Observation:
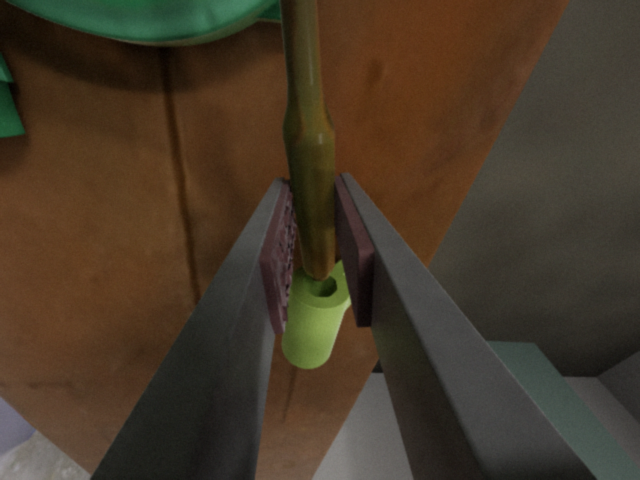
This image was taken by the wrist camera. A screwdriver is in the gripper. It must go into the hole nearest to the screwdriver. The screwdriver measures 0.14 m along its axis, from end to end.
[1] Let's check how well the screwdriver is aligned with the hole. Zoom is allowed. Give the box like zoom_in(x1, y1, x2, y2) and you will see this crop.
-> zoom_in(240, 150, 420, 330)
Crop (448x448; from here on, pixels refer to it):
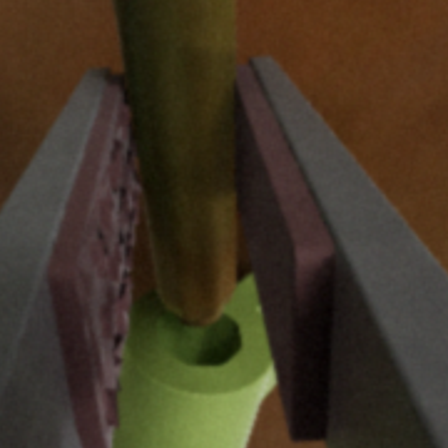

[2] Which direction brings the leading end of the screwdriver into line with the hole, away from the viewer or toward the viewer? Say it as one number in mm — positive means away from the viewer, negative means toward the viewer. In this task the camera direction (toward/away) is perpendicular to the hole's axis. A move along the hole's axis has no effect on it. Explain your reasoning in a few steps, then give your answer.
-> Leading end at (198, 311), hole at (199, 333)
Gap along the axis ≈ 1.2 mm
Pushed straight in, it lands at (197, 315)
Its miss has a component of 16.8 px away from the viewer
Scale that way ≈ 3.6 px/mm
Offset = 16.8 / 3.6 = 4.7 mm
Final answer: -4.7

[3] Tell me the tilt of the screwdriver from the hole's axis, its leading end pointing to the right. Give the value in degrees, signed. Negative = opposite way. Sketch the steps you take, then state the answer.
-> Leading end at (198, 311)
50 mm back along its center line: (181, 89)
If it were straight, that would be at (250, 69)
The difference has a component of 61.0 px to the left
At about 6.86 px/mm, that's 61.0 / 6.86 = 8.9 mm
Its rear end leans asin(8.9 / 50) = 10° that way, so its leading end points to the right
Final answer: 10

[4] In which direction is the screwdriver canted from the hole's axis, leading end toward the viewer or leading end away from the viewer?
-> Away
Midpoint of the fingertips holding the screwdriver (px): (184, 130)
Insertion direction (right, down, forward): [-0.16, 0.81, 0.57]
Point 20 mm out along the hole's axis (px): (217, 251)
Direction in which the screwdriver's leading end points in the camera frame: [0.05, 0.72, 0.69]
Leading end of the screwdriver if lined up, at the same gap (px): (200, 328)
